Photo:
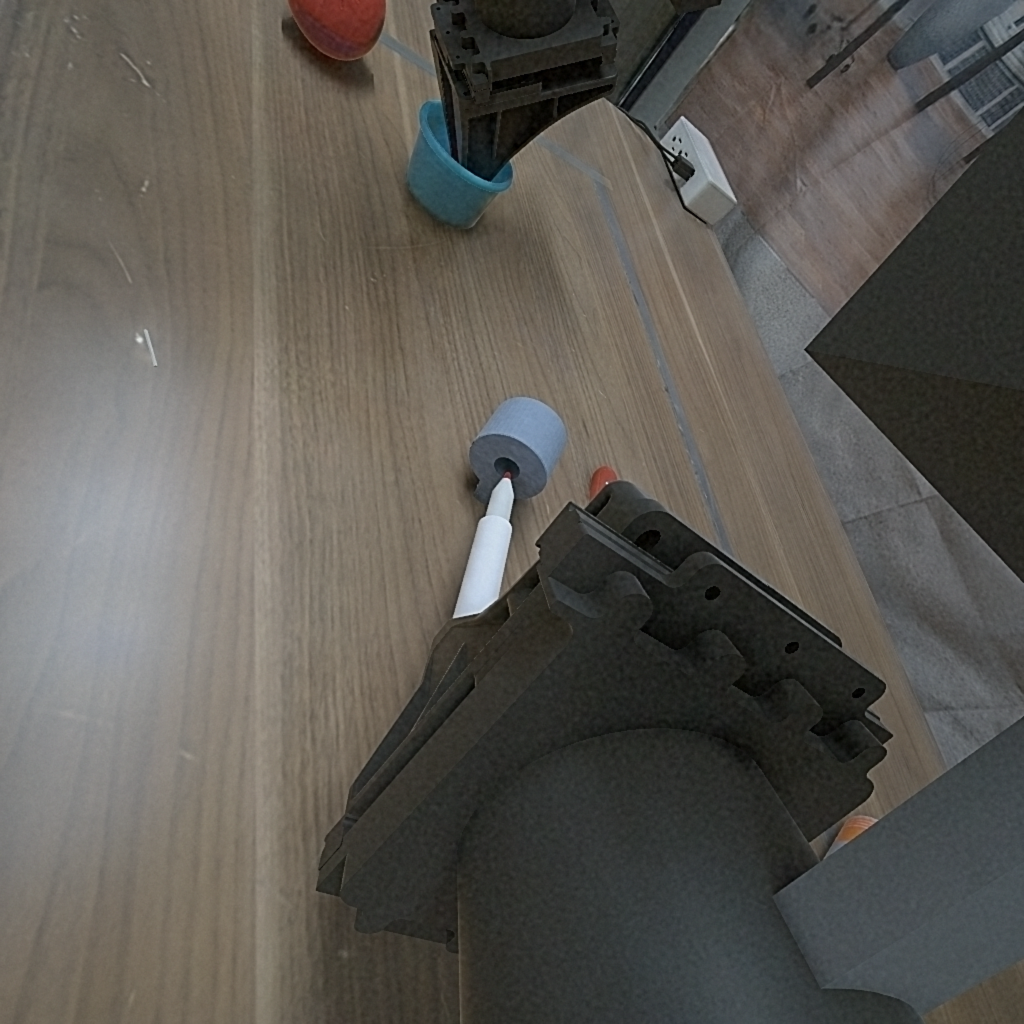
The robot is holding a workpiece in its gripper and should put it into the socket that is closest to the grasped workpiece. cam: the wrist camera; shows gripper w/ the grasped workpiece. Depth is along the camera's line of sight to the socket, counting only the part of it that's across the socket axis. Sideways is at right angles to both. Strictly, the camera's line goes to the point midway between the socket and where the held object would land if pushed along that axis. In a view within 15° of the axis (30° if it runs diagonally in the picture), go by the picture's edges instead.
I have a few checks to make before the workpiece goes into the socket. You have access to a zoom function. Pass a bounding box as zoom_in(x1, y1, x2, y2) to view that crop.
zoom_in(460, 430, 560, 530)
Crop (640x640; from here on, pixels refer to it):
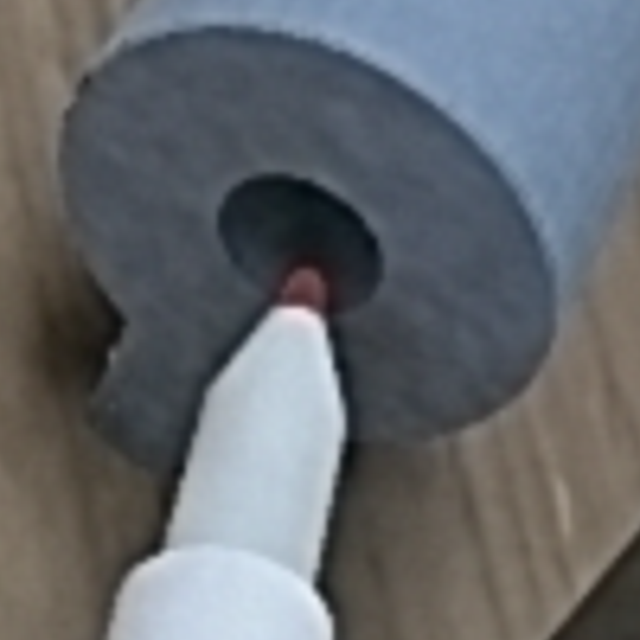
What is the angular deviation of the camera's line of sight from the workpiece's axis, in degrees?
42°
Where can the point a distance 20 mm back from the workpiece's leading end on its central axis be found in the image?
[267, 443]
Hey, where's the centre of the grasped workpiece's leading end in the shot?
[308, 272]
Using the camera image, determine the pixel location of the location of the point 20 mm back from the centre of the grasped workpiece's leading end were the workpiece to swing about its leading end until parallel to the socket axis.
[209, 437]
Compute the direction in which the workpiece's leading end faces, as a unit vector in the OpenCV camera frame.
[0.15, -0.71, 0.68]
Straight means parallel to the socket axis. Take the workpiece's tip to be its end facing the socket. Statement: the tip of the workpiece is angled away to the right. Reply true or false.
false
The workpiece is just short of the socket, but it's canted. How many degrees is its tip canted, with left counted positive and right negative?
+12°
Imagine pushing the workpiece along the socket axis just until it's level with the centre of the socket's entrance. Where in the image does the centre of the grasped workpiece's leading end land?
[318, 255]
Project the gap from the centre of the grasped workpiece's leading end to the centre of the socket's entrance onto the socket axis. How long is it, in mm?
2.1 mm
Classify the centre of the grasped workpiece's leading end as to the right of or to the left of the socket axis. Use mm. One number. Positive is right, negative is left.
1.7
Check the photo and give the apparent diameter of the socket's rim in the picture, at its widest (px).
180 px
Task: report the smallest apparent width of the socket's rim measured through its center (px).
122 px
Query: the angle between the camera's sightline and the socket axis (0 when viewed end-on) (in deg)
47°
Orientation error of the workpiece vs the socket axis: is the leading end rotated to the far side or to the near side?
far side
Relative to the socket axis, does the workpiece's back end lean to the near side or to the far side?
near side
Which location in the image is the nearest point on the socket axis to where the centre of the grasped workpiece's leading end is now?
[289, 262]
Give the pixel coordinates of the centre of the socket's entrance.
[299, 245]
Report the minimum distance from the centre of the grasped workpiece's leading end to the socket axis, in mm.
1.7 mm
